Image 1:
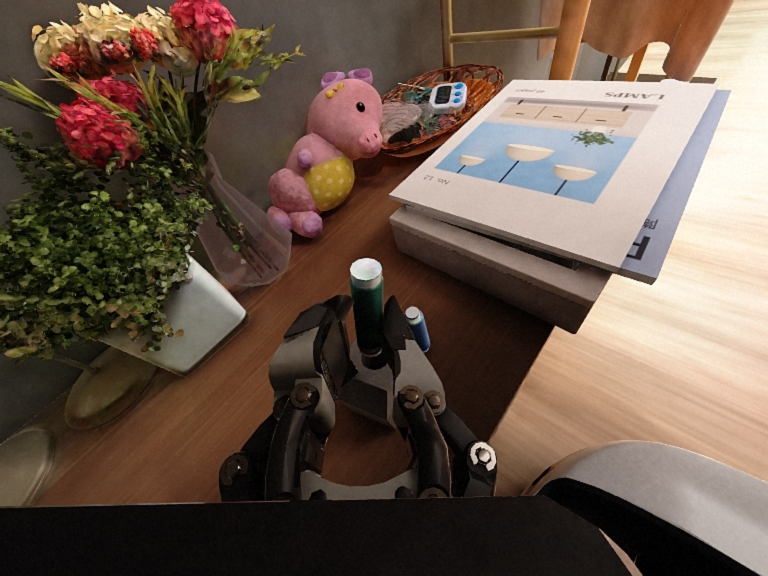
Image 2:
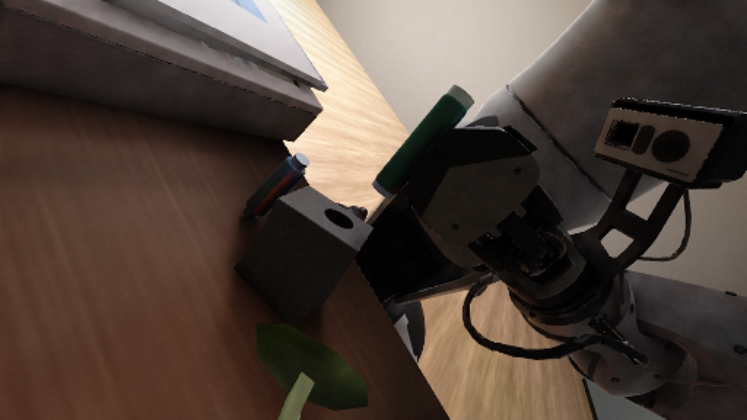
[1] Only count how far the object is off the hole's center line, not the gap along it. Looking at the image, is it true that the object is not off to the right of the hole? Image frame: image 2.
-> No
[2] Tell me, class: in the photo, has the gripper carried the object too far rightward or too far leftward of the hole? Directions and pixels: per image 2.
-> It has carried it too far rightward.
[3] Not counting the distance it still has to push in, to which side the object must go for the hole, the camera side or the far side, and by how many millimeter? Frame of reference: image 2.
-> To the camera side, 2.7 mm.
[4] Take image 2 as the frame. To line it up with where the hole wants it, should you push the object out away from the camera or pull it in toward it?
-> Pull in
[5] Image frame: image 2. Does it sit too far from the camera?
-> Yes.
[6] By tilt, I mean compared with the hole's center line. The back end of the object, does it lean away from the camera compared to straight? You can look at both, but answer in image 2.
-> Yes
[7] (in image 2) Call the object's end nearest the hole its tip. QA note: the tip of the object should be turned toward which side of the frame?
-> Right
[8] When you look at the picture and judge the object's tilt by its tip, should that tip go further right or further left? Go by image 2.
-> The tip should go further right.
